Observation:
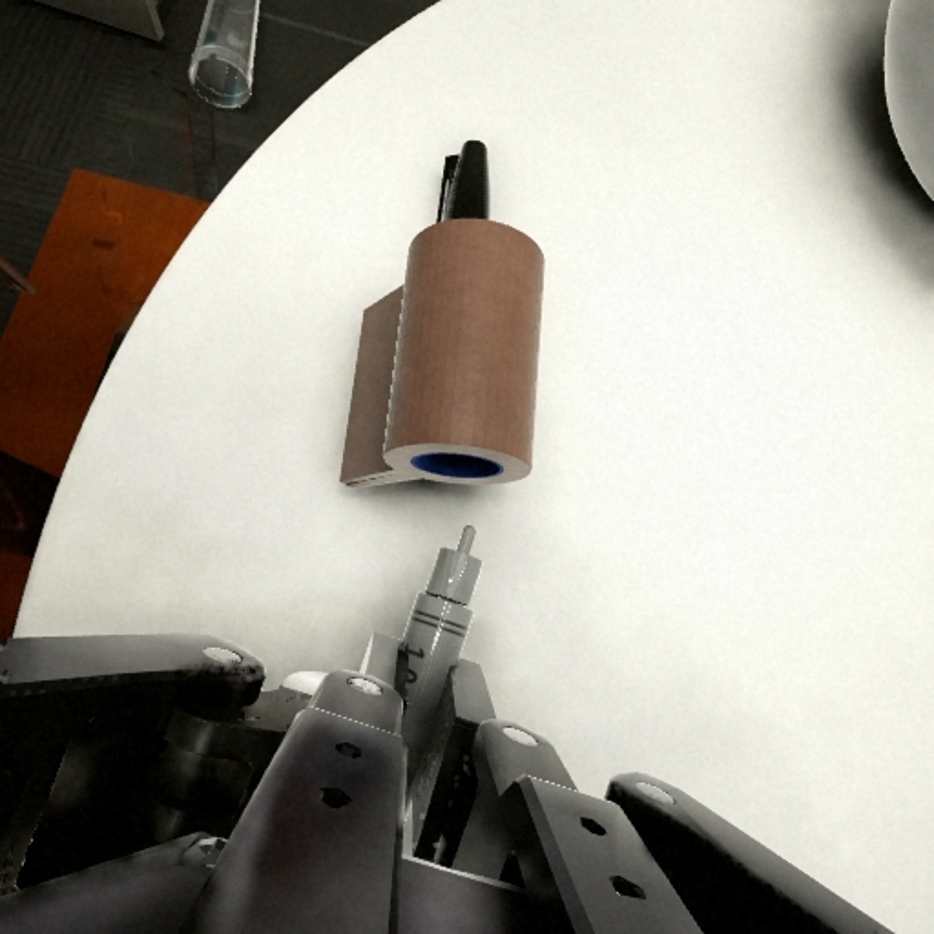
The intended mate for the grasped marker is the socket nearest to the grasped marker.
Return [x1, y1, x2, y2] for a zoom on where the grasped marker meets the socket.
[270, 420, 650, 800]
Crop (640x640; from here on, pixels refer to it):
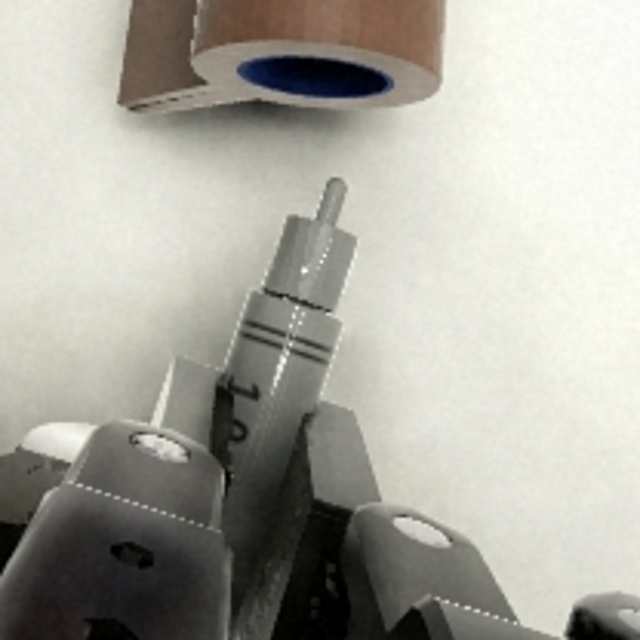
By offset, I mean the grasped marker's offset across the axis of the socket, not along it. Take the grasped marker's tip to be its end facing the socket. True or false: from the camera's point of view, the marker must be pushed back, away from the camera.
False
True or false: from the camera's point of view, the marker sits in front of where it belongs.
False
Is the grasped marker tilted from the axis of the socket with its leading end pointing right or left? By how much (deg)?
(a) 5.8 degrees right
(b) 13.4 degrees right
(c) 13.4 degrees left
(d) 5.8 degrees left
b
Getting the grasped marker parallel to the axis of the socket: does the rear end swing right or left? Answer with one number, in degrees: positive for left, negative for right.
-13.4
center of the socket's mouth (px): [315, 78]
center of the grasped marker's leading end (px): [339, 177]
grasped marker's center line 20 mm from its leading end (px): [288, 333]
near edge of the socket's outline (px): [316, 58]
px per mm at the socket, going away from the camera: 2.1
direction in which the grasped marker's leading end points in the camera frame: [0.31, -0.92, 0.25]
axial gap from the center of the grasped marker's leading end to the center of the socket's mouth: 11.8 mm
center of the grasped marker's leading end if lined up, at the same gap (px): [307, 170]
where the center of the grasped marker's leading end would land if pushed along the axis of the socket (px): [347, 87]
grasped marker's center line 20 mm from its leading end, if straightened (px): [325, 341]
